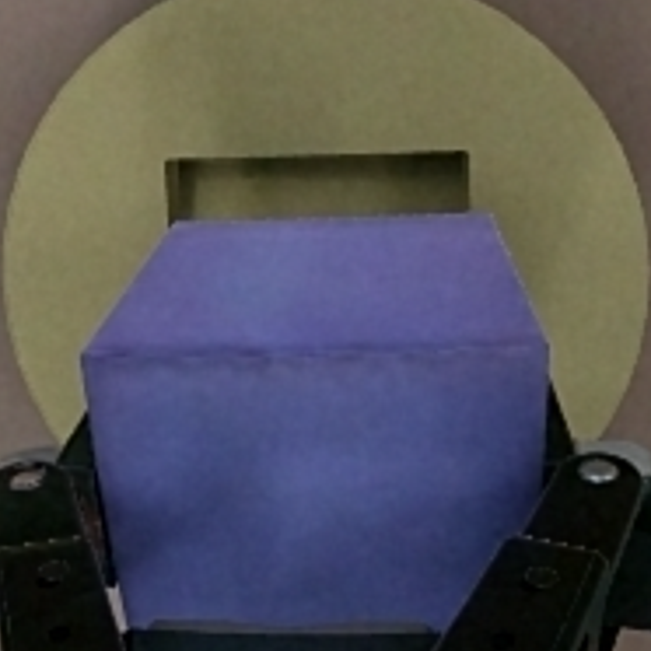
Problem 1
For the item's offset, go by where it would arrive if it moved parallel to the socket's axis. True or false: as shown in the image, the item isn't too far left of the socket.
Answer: True
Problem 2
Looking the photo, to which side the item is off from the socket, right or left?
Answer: Right
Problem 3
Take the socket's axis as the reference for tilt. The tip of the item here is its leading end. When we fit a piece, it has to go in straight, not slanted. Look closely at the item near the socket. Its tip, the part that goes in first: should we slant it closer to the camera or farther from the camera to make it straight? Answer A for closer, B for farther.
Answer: B
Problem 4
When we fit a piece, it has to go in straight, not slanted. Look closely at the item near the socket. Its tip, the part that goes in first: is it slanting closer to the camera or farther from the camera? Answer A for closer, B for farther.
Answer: A
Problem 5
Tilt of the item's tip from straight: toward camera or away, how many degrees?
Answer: Toward, 3°
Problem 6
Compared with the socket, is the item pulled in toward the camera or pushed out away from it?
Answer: Pushed out
